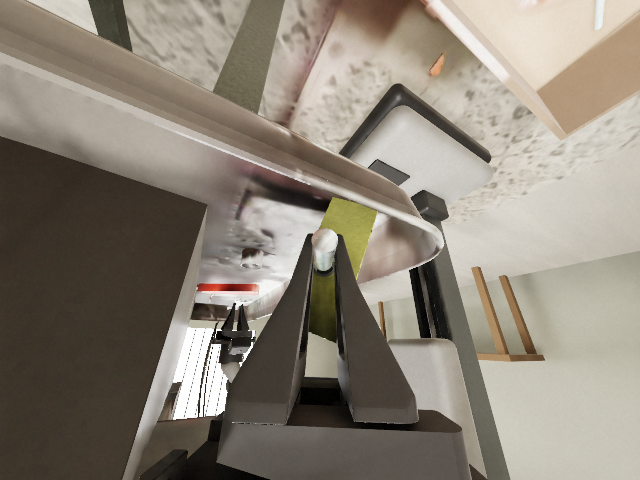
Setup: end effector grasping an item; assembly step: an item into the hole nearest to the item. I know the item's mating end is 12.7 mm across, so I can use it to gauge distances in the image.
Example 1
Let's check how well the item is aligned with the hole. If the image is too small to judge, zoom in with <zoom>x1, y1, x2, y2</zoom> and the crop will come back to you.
<zoom>290, 200, 390, 300</zoom>
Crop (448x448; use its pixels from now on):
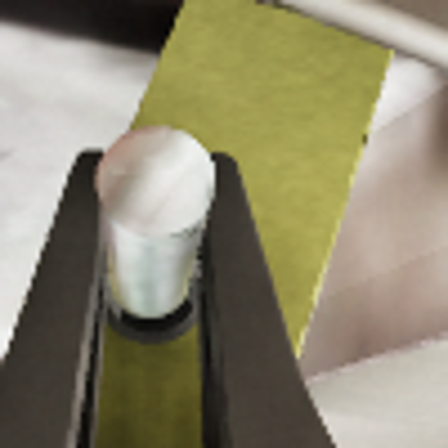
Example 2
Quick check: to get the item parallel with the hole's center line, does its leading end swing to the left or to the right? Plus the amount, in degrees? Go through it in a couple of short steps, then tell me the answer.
Leading end at (149, 281)
30 mm back along its center line: (153, 212)
If it were straight, that would be at (135, 197)
The difference has a component of 15.9 px to the right
At about 8.02 px/mm, that's 15.9 / 8.02 = 2.0 mm
Its rear end leans asin(2.0 / 30) = 4° that way, so its leading end points to the left
Final answer: right, 4 degrees
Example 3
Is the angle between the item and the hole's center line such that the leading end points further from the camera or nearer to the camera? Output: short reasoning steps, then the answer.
Leading end at (149, 281)
30 mm back along its center line: (153, 212)
If it were straight, that would be at (135, 197)
The difference has a component of 16.9 px nearer to the camera
At about 7.26 px/mm, that's 16.9 / 7.26 = 2.3 mm
Its rear end leans asin(2.3 / 30) = 4° that way, so its leading end points further from the camera
Final answer: further
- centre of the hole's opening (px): (152, 288)
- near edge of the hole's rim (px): (159, 332)
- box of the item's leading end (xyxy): [110, 244, 188, 319]
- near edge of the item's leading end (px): (155, 318)
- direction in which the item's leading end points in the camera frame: [0.00, 0.39, 0.92]
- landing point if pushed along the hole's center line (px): (150, 288)
